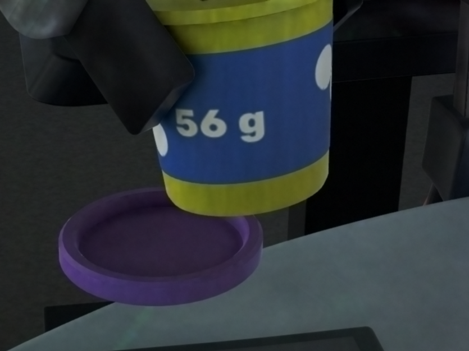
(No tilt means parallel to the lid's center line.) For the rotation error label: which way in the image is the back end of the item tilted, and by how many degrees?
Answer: Left, 7°
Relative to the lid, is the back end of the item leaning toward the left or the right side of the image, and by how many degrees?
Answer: Toward the left side, 7 degrees
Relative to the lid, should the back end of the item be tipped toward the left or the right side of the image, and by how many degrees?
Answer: Toward the right side, 7 degrees
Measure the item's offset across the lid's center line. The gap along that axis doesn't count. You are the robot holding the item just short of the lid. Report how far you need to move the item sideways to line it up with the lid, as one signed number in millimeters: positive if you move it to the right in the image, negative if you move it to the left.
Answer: -21 mm
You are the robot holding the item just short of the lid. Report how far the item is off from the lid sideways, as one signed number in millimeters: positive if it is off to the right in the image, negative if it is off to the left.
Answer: +21 mm
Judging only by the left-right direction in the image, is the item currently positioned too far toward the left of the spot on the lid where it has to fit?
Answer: No
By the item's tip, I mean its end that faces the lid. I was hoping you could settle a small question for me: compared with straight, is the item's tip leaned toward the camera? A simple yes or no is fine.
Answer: Yes
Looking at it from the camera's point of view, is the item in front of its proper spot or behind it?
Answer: front
